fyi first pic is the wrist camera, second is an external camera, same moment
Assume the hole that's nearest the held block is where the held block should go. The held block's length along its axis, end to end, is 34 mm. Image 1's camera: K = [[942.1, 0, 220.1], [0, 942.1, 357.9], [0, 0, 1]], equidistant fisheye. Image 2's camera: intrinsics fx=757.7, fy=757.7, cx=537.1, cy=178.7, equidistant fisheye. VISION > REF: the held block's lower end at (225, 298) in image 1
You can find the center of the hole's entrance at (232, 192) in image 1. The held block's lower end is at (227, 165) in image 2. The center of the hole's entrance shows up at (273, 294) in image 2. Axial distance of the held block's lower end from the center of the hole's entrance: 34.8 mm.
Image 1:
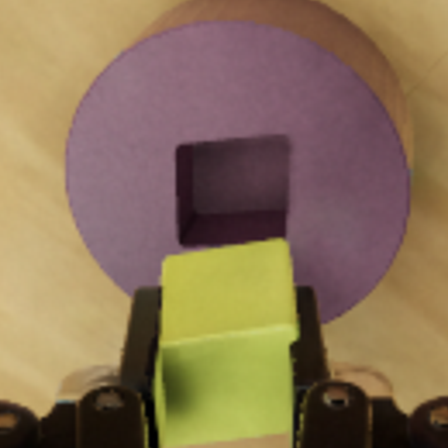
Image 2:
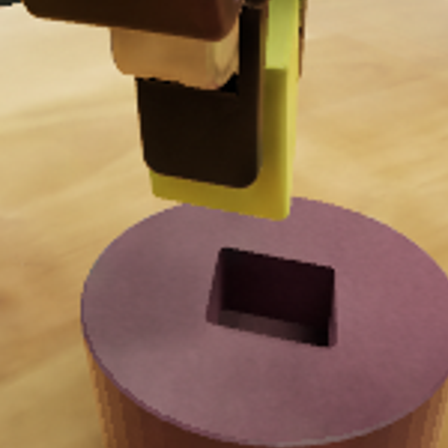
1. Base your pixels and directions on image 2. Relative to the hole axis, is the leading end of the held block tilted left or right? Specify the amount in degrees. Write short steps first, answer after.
Leading end at (227, 165)
10 mm back along its center line: (225, 126)
If it were straight, that would be at (229, 122)
The difference has a component of 3.5 px left
At about 4.89 px/mm, that's 3.5 / 4.89 = 0.7 mm
Its tail end leans asin(0.7 / 10) = 4° that way, so its leading end points right
Final answer: 4 degrees right

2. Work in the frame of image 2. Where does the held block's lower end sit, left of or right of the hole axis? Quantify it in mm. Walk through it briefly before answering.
Leading end at (227, 165), hole at (273, 294)
Gap along the axis ≈ 34.8 mm
Pushed straight in, it lands at (224, 297)
Its miss has a component of 48.9 px left
Scale that way ≈ 4.21 px/mm
Offset = 48.9 / 4.21 = 11.6 mm
Final answer: 11.6 mm left

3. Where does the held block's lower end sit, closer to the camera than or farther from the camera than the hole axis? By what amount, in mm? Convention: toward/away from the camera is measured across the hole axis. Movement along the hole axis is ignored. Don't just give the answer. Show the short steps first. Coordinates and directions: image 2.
Image 2: leading end at (227, 165), hole at (273, 294)
Image 1: leading end at (225, 298), hole at (232, 192)
Let g be the gap along the axis, d the offset away from image 2's camera, and s the offset to the right in image 2
s ≈ -11.6 mm
In image 2 it looks 25.6 mm out along the axis: 0.78 g + 0.62 d + 0.03 s = 25.6
In image 1 it looks 8.3 mm across the axis (right is positive): -0.82 d - 0.57 s = 8.3
Solving: g = 34.9 mm, d = -2.1 mm
Final answer: 2.1 mm closer

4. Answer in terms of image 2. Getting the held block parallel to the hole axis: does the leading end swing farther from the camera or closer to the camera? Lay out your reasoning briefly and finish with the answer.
If it were straight, the held block would be seen about 61° from end-on
It's seen about 51° from end-on
Its tail end leans 61 - 51 = 10° closer to the camera, so its leading end points farther from the camera
Final answer: closer
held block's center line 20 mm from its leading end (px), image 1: (225, 348)
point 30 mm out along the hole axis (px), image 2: (280, 184)
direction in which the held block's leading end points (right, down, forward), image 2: [-0.21, 0.77, 0.61]
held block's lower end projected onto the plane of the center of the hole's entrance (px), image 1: (249, 231)
